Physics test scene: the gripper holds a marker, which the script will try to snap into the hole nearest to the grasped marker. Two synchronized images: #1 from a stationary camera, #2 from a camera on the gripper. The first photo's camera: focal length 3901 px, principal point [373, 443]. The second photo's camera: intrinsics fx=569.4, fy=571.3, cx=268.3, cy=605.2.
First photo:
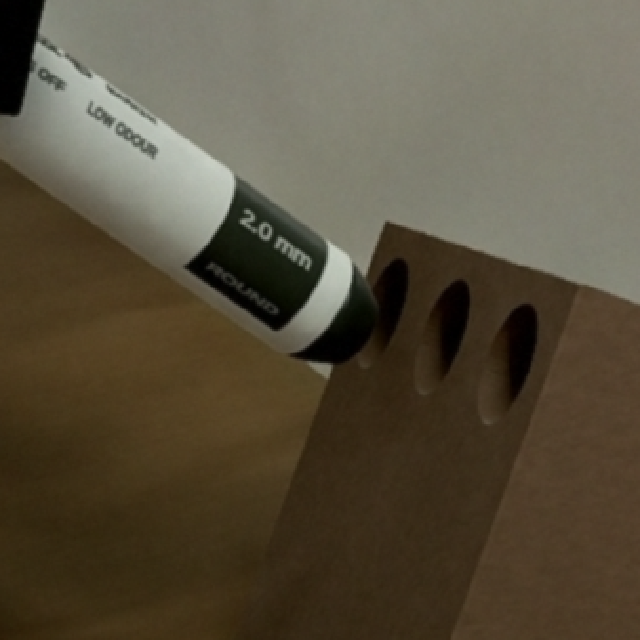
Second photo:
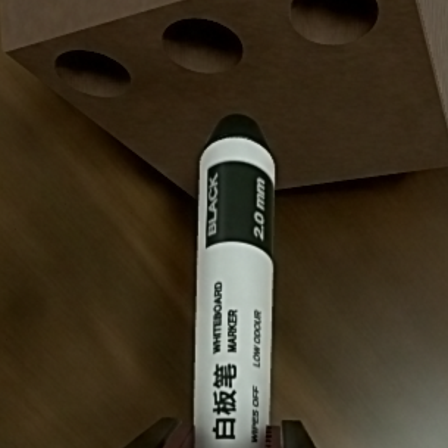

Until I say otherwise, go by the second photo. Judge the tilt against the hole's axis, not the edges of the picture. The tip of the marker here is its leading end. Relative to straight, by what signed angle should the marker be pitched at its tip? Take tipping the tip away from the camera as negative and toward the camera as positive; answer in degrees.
+16°

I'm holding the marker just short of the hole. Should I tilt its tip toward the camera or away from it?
Toward the camera.

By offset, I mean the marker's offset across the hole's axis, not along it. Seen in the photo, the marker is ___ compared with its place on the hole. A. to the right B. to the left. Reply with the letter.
A
